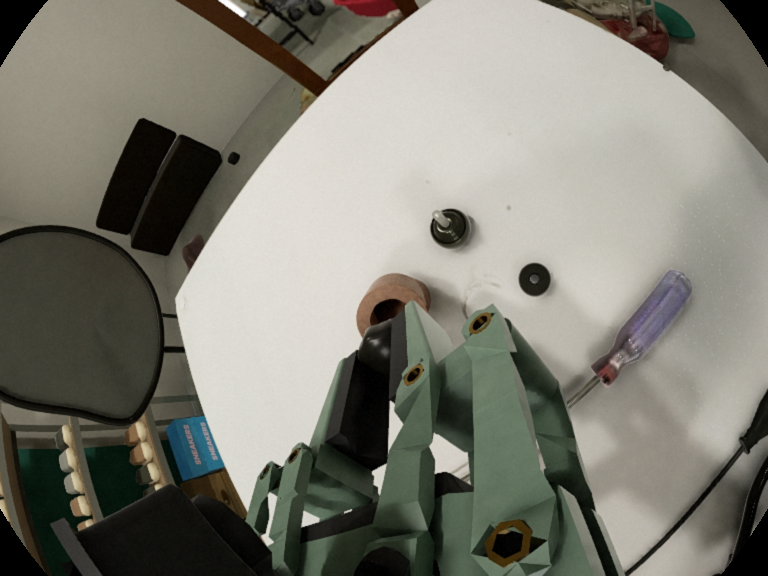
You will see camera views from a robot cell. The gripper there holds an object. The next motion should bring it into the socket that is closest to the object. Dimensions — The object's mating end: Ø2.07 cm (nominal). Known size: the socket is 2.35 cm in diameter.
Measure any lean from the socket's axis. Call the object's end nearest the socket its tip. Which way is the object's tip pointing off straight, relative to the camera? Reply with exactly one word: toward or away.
toward
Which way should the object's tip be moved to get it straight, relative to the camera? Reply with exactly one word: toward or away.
away
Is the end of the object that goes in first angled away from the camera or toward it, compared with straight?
toward
